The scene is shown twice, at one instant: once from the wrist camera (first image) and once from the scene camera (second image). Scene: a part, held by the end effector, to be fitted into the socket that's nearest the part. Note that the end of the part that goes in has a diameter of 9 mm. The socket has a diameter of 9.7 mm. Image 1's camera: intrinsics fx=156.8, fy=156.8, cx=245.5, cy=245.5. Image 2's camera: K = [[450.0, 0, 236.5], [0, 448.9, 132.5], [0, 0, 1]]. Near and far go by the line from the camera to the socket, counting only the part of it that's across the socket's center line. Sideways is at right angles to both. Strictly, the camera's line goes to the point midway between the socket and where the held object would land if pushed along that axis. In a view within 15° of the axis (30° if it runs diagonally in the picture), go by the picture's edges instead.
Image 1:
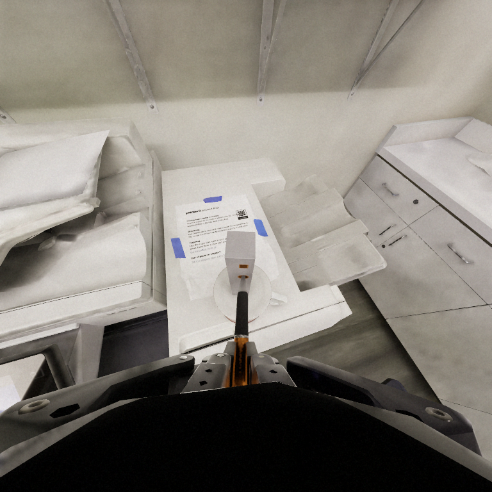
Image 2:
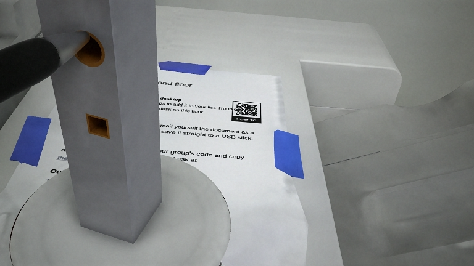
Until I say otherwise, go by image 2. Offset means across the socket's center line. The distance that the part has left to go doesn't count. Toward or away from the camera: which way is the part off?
Toward the camera
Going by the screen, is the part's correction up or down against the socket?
The correction is down on the screen.
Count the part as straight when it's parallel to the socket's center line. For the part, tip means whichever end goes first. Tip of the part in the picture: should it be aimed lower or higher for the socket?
higher
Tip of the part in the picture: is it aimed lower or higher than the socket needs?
lower
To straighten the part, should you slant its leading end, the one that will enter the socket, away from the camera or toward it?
toward
